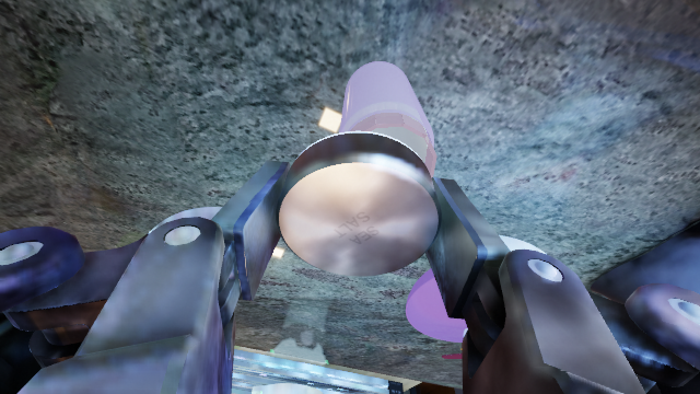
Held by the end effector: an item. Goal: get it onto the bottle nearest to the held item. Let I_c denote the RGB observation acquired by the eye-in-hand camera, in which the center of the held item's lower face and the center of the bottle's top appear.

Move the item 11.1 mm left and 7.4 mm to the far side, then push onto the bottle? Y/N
No. That move goes the wrong way. Move the item 11.1 mm right and 7.4 mm to the far side. Then push it straight on.
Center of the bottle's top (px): (387, 167)
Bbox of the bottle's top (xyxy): [340, 123, 436, 203]
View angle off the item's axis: 39°
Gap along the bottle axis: 26.9 mm
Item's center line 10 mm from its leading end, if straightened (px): (357, 220)
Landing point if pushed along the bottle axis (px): (358, 154)
